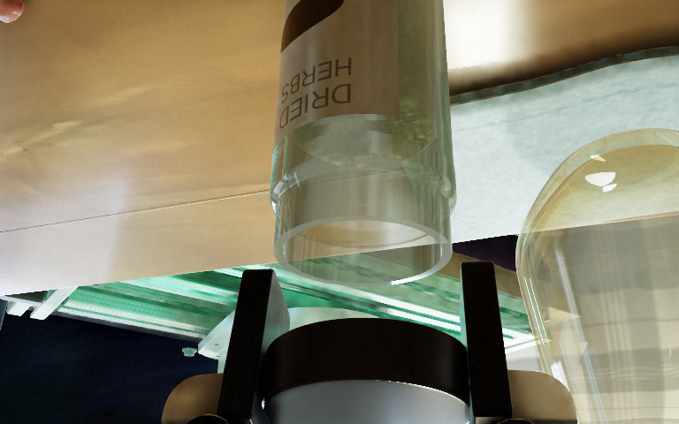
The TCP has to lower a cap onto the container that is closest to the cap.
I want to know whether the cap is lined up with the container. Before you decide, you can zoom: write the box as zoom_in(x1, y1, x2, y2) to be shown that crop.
zoom_in(180, 84, 520, 424)
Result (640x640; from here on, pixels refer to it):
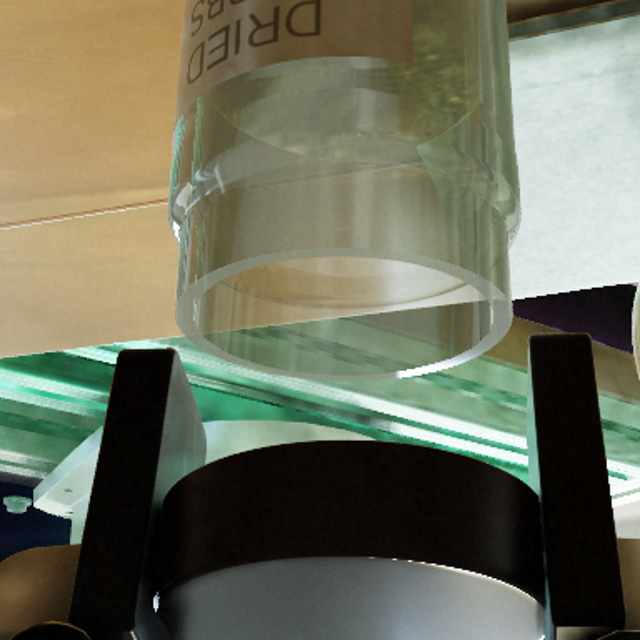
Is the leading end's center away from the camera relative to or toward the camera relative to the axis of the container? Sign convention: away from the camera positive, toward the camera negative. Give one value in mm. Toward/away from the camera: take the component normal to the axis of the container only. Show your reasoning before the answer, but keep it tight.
Leading end at [353, 521], container at [342, 322]
Gap along the axis ≈ 20.2 mm
Pushed straight on, it lands at [353, 358]
Its miss has a component of 35.8 px away from the camera
Scale that way ≈ 3.2 px/mm
Offset = 35.8 / 3.2 = 11.2 mm
Final answer: 11.2
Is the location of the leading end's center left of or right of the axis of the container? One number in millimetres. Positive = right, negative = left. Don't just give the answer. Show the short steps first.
Leading end at [353, 521], container at [342, 322]
Gap along the axis ≈ 20.2 mm
Pushed straight on, it lands at [353, 358]
Its miss has a component of 11.1 px right
Scale that way ≈ 8.44 px/mm
Offset = 11.1 / 8.44 = 1.3 mm
Final answer: 1.3
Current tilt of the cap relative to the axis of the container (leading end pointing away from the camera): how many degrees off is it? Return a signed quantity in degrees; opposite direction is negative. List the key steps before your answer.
Leading end at [353, 521]
10 mm back along its center line: [352, 607]
If it were straight, that would be at [352, 610]
The difference has a component of 2.3 px toward the camera
At about 1.69 px/mm, that's 2.3 / 1.69 = 1.4 mm
Its tail end leans asin(1.4 / 10) = 8° that way, so its leading end points away from the camera
Final answer: 8
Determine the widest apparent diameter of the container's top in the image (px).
336
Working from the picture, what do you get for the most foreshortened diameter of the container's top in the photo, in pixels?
131
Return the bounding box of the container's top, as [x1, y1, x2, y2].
[176, 249, 511, 380]
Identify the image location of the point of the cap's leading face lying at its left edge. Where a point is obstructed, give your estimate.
[162, 517]
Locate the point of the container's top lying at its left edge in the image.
[174, 321]
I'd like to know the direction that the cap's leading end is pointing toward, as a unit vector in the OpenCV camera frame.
[0.03, -0.82, 0.57]
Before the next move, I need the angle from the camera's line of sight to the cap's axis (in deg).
68
